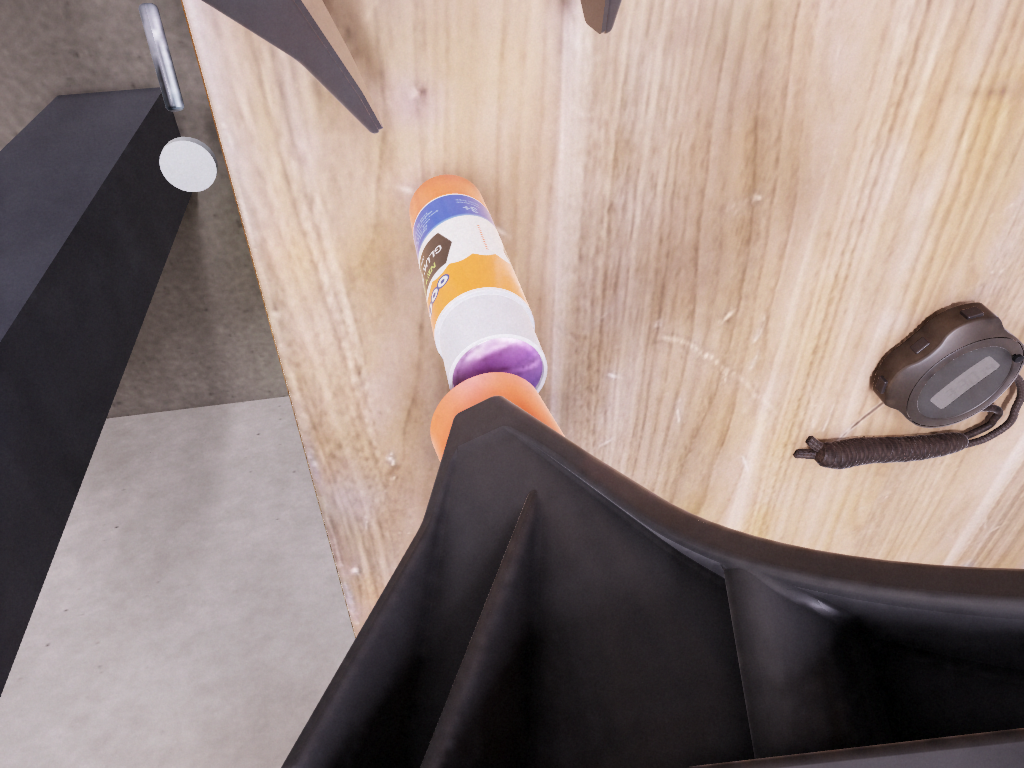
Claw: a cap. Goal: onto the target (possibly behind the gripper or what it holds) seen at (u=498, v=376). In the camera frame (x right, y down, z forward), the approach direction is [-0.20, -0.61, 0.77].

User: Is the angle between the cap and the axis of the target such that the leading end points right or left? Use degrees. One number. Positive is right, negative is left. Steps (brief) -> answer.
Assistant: Leading end at (487, 422)
10 mm back along its center line: (500, 447)
If it were straight, that would be at (495, 451)
The difference has a component of 6.0 px right
At about 4.54 px/mm, that's 6.0 / 4.54 = 1.3 mm
Its rear end leans asin(1.3 / 10) = 7° that way, so its leading end points left
So: -7
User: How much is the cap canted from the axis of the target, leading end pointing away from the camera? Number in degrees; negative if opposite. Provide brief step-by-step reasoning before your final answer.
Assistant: Leading end at (487, 422)
10 mm back along its center line: (500, 447)
If it were straight, that would be at (495, 451)
The difference has a component of 2.4 px towards the camera
At about 3.23 px/mm, that's 2.4 / 3.23 = 0.7 mm
Its rear end leans asin(0.7 / 10) = 4° that way, so its leading end points away from the camera
So: 4
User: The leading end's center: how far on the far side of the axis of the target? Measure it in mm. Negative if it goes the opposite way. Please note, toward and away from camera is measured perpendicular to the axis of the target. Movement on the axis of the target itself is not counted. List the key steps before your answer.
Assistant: Leading end at (487, 422), target at (498, 376)
Gap along the axis ≈ 11.9 mm
Pushed straight on, it lands at (479, 390)
Its miss has a component of 7.8 px away from the camera
Scale that way ≈ 3.17 px/mm
Offset = 7.8 / 3.17 = 2.5 mm
So: 2.5
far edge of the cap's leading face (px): (500, 463)
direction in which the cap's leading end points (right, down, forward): [-0.31, -0.51, 0.80]
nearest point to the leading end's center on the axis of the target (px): (508, 407)
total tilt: 9 degrees
